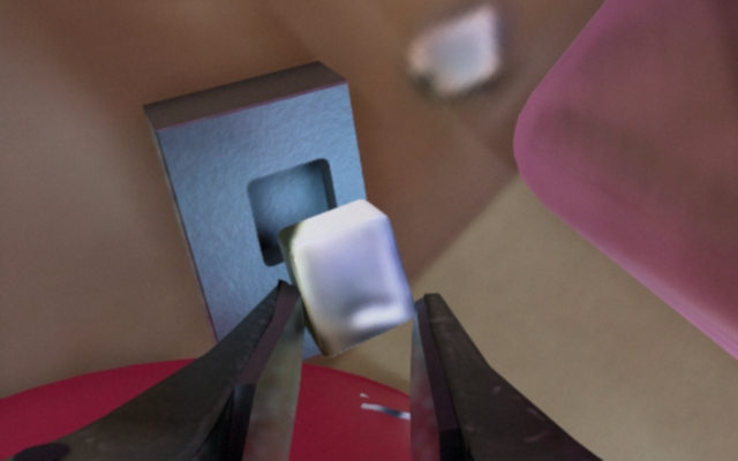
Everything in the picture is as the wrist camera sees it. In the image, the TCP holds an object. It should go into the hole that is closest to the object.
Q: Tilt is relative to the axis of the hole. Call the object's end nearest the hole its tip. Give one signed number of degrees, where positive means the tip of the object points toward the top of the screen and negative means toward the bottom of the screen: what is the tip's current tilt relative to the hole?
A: -12
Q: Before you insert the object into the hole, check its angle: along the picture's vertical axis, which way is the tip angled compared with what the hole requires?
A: Down
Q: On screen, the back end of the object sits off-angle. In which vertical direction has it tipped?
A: Up
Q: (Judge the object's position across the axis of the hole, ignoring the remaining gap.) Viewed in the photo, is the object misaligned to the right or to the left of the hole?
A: Left
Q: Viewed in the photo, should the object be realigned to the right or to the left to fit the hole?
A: Right
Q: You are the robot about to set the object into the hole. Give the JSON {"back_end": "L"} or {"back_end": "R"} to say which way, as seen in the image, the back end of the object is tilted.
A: {"back_end": "L"}
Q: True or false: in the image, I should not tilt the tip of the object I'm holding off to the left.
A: False
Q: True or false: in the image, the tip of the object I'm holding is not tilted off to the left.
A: True
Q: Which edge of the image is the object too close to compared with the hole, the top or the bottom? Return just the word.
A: top
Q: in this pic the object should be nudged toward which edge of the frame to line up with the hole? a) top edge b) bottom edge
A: b
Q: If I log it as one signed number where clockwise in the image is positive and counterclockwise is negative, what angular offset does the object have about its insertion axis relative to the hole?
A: -3°
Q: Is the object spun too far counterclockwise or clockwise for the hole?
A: Counterclockwise
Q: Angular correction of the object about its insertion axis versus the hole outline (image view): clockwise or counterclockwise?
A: clockwise
